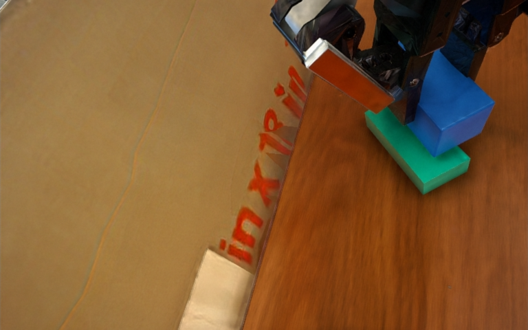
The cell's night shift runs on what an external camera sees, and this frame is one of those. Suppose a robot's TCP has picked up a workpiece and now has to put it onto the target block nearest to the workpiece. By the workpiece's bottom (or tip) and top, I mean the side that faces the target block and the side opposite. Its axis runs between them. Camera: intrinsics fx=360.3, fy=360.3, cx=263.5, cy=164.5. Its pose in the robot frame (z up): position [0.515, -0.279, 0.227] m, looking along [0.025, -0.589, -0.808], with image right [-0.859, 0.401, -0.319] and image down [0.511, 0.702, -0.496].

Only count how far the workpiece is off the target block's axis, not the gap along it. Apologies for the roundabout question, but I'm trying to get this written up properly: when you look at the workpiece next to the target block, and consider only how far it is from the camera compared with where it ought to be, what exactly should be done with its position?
Move it closer to the camera

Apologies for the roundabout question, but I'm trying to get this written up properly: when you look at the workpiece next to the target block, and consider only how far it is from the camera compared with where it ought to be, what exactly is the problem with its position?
It's too far from the camera

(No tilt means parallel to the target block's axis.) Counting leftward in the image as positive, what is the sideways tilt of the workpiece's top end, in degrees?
-4°

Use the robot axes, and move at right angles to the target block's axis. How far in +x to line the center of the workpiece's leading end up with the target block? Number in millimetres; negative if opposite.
13

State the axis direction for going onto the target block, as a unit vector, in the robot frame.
[0.00, 0.00, -1.00]

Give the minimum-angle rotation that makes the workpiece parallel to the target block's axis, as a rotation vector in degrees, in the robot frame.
[6, 0, 0]

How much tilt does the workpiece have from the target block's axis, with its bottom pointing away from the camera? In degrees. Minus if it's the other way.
4

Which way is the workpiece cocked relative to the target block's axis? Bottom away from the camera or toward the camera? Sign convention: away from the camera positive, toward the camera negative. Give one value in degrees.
4

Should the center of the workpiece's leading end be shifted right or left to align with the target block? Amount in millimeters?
5 mm left

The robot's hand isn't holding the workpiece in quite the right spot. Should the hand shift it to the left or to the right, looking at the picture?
It should shift it to the left.

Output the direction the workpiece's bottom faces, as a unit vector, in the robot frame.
[0.01, -0.10, -0.99]
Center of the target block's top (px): [412, 133]
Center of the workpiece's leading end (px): [424, 108]
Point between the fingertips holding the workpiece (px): [425, 96]
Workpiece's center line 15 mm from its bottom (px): [427, 92]
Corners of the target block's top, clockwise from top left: [364, 112], [403, 90], [471, 158], [423, 184]
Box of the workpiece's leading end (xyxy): [374, 64, 481, 158]
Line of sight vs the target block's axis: 34°
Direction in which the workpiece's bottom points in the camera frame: [0.27, 0.42, 0.86]
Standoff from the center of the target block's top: 5 mm
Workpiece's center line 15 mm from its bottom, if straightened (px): [425, 91]
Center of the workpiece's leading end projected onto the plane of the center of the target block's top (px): [423, 113]
